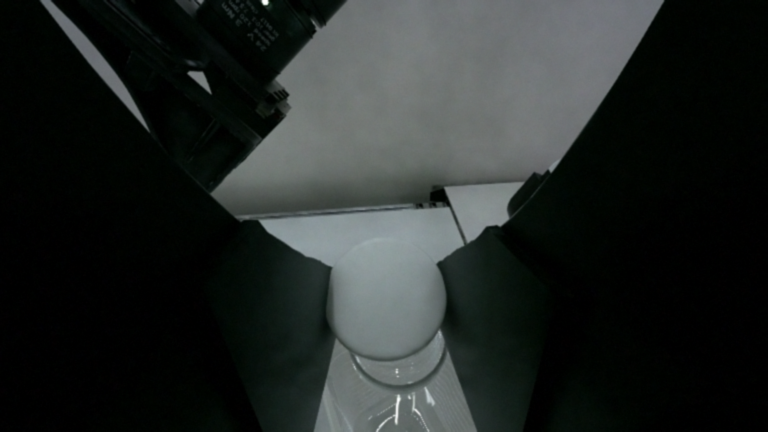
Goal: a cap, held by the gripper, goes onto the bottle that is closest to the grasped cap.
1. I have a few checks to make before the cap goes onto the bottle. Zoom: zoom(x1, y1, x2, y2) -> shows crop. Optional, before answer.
zoom(300, 210, 490, 400)
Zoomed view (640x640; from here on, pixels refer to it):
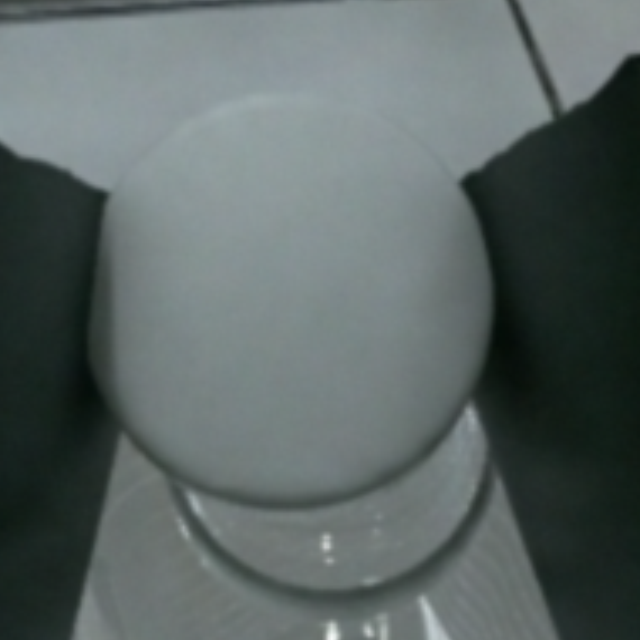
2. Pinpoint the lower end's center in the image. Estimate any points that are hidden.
(288, 305)
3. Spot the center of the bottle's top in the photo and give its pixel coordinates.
(325, 358)
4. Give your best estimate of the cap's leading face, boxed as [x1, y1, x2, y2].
[101, 136, 477, 522]
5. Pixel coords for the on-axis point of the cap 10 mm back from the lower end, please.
(286, 277)
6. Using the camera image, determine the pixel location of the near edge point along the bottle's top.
(341, 528)
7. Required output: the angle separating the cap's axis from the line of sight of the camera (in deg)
15°
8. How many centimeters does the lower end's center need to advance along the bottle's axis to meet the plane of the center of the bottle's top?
1.1 cm
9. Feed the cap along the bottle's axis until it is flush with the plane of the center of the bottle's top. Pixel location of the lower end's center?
(293, 360)
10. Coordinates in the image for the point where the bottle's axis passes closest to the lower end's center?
(321, 303)
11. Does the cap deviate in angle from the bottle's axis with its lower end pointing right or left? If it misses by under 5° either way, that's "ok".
ok
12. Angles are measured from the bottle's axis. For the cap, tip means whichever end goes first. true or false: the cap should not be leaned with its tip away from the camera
true
